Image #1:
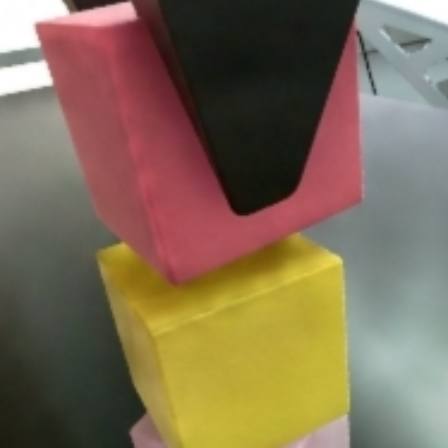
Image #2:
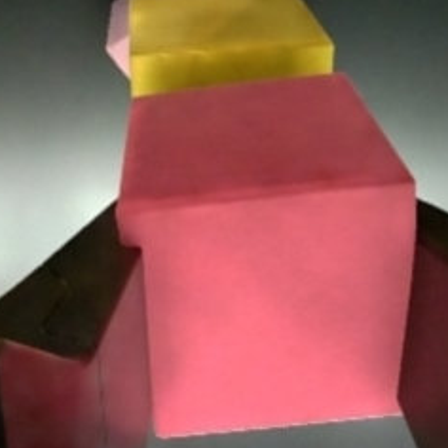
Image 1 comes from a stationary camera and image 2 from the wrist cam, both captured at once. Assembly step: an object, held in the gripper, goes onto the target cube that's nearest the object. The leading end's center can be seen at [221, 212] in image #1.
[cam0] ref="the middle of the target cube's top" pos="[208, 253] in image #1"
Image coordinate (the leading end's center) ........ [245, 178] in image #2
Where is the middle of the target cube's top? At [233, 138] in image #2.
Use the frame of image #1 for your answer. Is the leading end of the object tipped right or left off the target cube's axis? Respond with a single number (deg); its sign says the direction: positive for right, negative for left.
1
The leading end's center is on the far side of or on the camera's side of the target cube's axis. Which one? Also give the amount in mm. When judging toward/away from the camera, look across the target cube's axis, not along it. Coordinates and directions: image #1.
Far side, 2.6 mm
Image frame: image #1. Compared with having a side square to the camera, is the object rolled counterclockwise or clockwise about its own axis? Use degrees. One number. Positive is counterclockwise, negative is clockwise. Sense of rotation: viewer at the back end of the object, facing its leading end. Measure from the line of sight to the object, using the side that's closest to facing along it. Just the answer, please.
25
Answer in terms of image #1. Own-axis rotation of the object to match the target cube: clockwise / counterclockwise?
Clockwise
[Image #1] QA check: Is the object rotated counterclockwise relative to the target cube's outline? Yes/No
Yes
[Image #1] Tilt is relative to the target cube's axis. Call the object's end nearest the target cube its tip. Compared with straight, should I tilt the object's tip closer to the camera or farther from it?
Closer to the camera.
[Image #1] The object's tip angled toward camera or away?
away
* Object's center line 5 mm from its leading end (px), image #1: [216, 187]
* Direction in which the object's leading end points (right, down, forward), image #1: [0.15, 0.84, 0.53]
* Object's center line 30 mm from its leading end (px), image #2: [269, 294]
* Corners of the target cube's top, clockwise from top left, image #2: [127, 54], [335, 41], [326, 213], [141, 226]
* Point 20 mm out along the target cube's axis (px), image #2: [250, 203]
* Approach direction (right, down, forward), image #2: [-0.05, -0.40, 0.92]
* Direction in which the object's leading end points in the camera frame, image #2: [0.00, -0.36, 0.93]
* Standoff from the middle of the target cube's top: 6.3 mm
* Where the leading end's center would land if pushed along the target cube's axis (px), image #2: [240, 159]
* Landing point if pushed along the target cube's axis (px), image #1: [226, 244]
